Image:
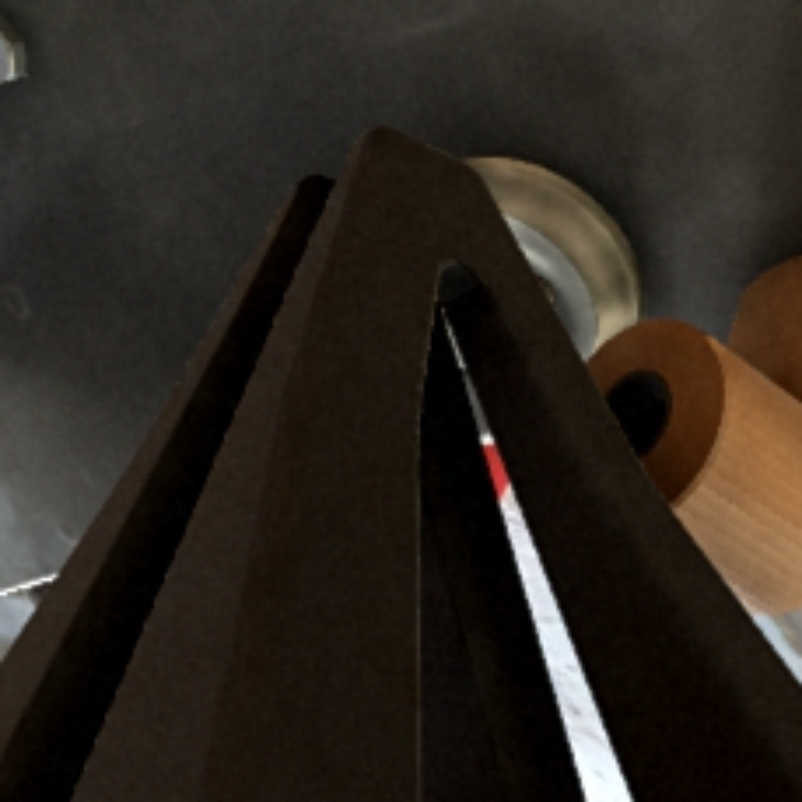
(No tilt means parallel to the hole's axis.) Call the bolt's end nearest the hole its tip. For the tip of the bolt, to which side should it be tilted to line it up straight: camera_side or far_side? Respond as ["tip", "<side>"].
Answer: ["tip", "camera_side"]
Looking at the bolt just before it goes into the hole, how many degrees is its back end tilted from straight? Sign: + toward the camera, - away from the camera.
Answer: +7°
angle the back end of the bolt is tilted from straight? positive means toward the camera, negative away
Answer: +7°
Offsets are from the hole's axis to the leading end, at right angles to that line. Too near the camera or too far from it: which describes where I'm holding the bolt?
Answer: Too far from it.
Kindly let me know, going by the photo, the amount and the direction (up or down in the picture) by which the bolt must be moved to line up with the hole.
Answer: Down, 4.1 mm
